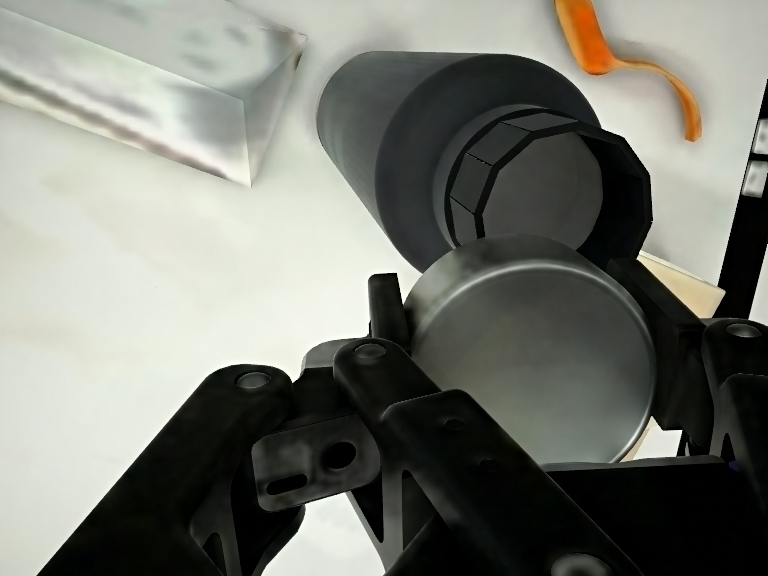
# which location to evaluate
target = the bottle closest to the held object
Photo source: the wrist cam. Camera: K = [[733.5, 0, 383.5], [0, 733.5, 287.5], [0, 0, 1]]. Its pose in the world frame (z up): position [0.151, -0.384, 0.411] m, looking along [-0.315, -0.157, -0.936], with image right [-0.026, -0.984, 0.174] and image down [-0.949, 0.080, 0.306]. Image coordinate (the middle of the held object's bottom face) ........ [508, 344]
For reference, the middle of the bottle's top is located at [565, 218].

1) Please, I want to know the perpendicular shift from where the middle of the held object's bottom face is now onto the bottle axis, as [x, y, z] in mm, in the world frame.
[24.0, -18.3, 0.0]
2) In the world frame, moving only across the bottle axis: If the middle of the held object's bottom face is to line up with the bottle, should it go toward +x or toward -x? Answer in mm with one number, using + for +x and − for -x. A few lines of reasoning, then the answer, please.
Move to the right ≈ 17.6 mm, along [-0.03, -1.00, 0.00]
Move toward the bottom of the picture ≈ -24.5 mm, along [-1.00, 0.03, 0.00]
x: 17.6 × -0.03 + -24.5 × -1.0 = 24.0 mm
Answer: 24.0
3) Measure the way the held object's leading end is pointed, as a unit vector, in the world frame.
[-0.06, -0.16, -0.99]
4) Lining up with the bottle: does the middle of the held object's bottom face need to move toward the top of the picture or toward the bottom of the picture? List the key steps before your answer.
Leading end at [508, 344], bottle at [565, 218]
Gap along the axis ≈ 14.4 mm
Pushed straight on, it lands at [488, 321]
Its miss has a component of 100.2 px toward the bottom of the picture
Scale that way ≈ 4.09 px/mm
Offset = 100.2 / 4.09 = 24.5 mm
Answer: up
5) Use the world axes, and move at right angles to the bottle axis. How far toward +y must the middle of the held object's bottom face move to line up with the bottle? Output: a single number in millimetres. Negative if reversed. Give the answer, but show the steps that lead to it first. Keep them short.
Move to the right ≈ 17.6 mm, along [-0.03, -1.00, 0.00]
Move toward the bottom of the picture ≈ -24.5 mm, along [-1.00, 0.03, 0.00]
y: 17.6 × -1.0 + -24.5 × 0.03 = -18.3 mm
Answer: -18.3
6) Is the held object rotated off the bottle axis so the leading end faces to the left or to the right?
right
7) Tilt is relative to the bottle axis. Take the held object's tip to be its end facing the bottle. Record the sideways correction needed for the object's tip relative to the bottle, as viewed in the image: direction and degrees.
Left, 9°
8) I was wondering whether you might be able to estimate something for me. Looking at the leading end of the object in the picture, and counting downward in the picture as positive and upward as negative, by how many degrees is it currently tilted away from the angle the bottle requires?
+3°
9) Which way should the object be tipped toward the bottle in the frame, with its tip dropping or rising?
rising
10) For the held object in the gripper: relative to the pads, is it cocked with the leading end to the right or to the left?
right
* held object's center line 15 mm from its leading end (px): [521, 370]
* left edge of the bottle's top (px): [474, 221]
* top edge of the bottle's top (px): [573, 121]
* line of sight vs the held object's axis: 22 degrees
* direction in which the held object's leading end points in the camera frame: [-0.02, -0.26, 0.97]
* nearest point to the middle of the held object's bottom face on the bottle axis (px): [593, 232]
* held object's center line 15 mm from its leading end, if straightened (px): [533, 373]
